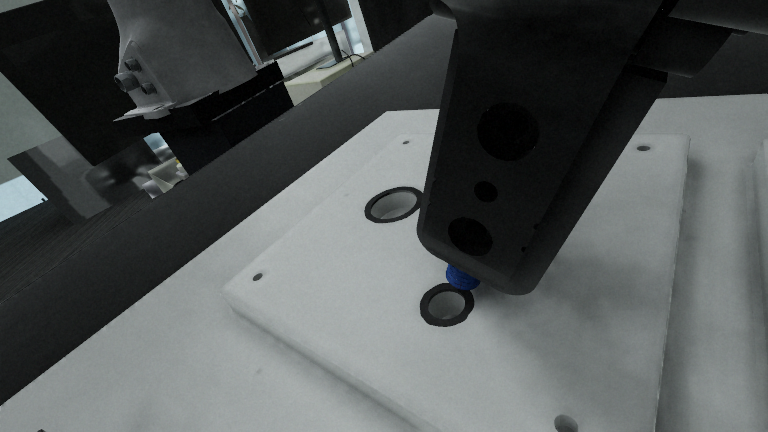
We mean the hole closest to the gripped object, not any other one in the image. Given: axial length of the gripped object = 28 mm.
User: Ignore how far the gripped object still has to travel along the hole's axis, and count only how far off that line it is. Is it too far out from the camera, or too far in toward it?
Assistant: Too far out from the camera, 3.7 mm.

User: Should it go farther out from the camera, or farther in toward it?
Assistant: Farther in toward the camera, 3.7 mm.

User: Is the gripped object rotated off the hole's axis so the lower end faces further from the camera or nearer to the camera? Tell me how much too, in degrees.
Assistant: further, 7°

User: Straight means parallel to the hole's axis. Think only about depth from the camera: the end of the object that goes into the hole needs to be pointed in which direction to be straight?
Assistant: Toward the camera

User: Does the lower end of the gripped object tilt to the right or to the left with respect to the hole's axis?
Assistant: left

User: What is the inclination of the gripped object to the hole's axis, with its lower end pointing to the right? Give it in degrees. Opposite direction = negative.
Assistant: -21
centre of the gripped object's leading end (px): [462, 277]
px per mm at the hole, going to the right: 4.3
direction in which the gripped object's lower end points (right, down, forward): [-0.08, 0.75, 0.66]
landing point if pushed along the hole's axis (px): [464, 287]
